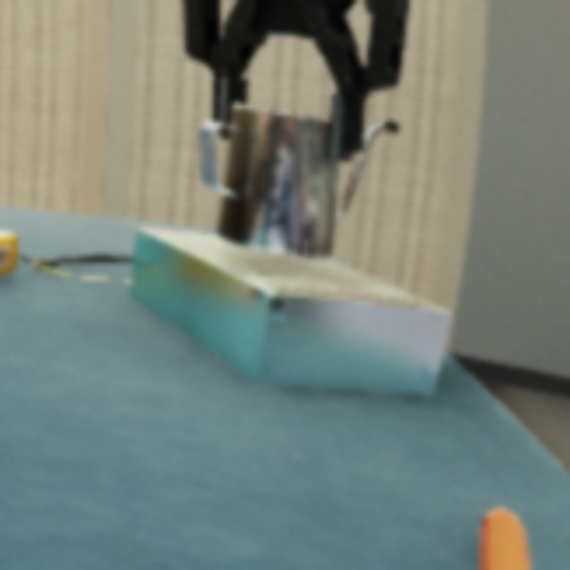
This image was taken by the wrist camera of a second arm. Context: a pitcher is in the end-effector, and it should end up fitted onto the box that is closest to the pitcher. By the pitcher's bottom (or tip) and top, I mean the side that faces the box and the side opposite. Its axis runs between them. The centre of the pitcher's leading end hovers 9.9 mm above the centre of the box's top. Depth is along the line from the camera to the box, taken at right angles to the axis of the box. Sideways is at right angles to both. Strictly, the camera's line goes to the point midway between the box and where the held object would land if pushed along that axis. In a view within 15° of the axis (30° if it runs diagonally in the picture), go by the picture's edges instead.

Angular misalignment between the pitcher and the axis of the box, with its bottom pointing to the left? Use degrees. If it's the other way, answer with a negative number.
0.5
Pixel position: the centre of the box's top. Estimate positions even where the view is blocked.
[282, 263]
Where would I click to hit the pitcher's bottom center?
[274, 245]
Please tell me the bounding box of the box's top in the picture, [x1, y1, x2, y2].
[135, 227, 452, 313]
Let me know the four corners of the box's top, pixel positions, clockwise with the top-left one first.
[135, 227], [290, 241], [452, 313], [271, 294]
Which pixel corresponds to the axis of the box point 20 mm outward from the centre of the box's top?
[286, 230]
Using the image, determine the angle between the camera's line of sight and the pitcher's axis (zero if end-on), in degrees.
81.8 degrees
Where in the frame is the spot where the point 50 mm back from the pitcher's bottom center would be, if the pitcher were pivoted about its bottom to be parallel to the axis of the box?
[282, 161]
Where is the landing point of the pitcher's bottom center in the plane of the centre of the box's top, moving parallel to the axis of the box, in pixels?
[272, 262]
